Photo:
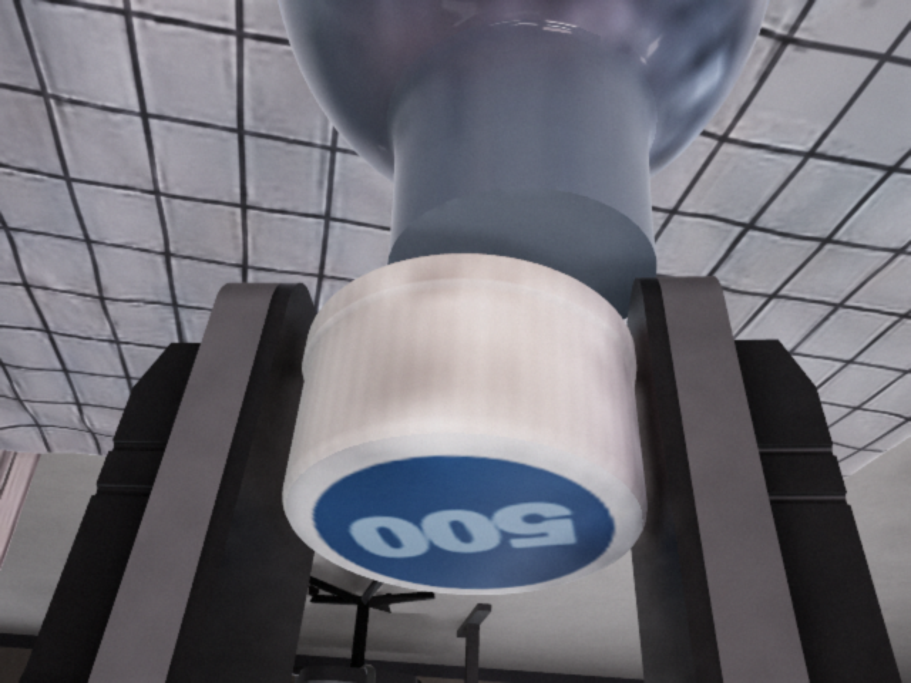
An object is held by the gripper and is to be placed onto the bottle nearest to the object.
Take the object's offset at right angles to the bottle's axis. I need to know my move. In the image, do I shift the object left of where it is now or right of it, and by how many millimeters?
Right of it, 5 mm
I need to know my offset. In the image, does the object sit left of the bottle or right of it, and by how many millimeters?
Left of it, 5 mm
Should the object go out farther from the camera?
No
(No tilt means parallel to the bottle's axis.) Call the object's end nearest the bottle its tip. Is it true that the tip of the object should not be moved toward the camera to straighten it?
No
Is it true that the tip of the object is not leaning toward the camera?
Yes
